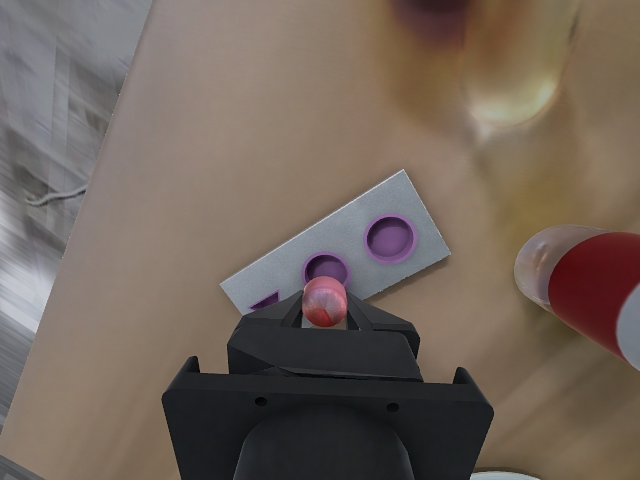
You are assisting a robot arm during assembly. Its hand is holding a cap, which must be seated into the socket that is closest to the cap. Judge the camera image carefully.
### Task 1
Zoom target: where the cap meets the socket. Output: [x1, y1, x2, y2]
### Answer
[280, 230, 410, 360]
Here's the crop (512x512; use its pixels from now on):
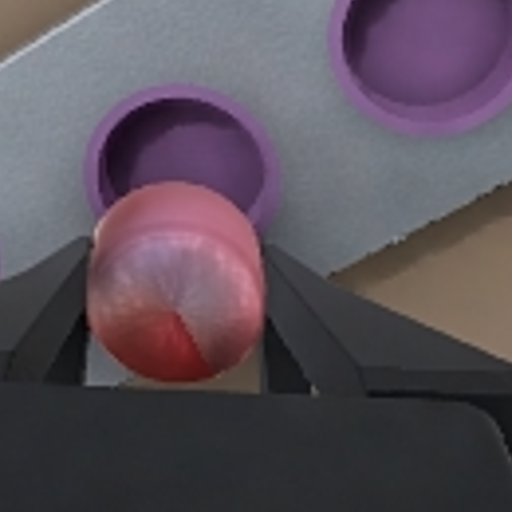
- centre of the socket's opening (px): [181, 179]
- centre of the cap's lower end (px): [175, 259]
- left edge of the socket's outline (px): [96, 164]
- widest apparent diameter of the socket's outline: 172 px
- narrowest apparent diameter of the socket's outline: 159 px
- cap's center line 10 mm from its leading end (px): [175, 288]
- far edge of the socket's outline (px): [167, 258]
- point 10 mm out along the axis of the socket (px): [177, 200]
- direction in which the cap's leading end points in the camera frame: [0.03, -0.30, 0.95]
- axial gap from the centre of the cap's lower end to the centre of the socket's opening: 6.9 mm
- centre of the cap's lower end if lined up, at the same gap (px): [178, 193]
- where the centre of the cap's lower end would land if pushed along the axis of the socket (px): [178, 243]
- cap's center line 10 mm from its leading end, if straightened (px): [171, 285]
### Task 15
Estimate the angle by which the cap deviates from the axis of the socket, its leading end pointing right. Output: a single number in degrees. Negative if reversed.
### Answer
-4.3
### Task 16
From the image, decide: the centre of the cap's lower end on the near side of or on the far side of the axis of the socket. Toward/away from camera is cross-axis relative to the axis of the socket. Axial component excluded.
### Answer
far side
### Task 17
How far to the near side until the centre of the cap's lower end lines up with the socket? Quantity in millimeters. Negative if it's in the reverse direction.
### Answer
13.3
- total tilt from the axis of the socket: 5.4°
